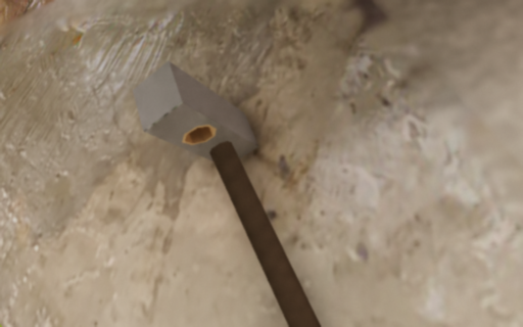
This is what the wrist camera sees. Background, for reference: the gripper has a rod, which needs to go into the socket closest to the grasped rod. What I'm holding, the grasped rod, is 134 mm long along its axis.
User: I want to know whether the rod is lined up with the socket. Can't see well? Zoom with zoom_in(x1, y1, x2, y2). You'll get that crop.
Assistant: zoom_in(160, 100, 300, 240)
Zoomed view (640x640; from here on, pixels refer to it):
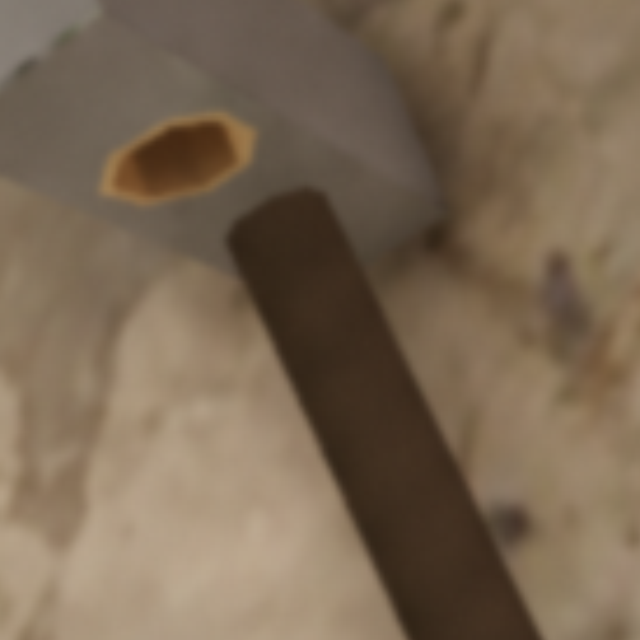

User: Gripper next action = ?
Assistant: Swing the rod's rear end 4.6° left and 8.1° toward the camera, pivoting on its leading end. Move the rod 7.9 mm left and 3.4 mm away from the camera. Then slide it straight in.

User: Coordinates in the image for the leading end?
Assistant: [275, 216]

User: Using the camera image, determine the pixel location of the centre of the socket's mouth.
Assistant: [178, 161]

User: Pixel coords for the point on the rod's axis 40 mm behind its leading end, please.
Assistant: [433, 551]

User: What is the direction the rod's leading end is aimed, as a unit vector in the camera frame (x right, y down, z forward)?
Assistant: [-0.43, -0.85, 0.31]

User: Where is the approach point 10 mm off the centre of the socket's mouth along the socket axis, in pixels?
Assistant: [203, 234]

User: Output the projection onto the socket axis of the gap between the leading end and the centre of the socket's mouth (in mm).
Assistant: 13.0 mm

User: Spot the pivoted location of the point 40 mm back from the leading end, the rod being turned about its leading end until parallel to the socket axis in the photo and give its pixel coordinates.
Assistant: [399, 548]

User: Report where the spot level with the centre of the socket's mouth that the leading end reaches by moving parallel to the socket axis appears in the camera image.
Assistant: [240, 122]
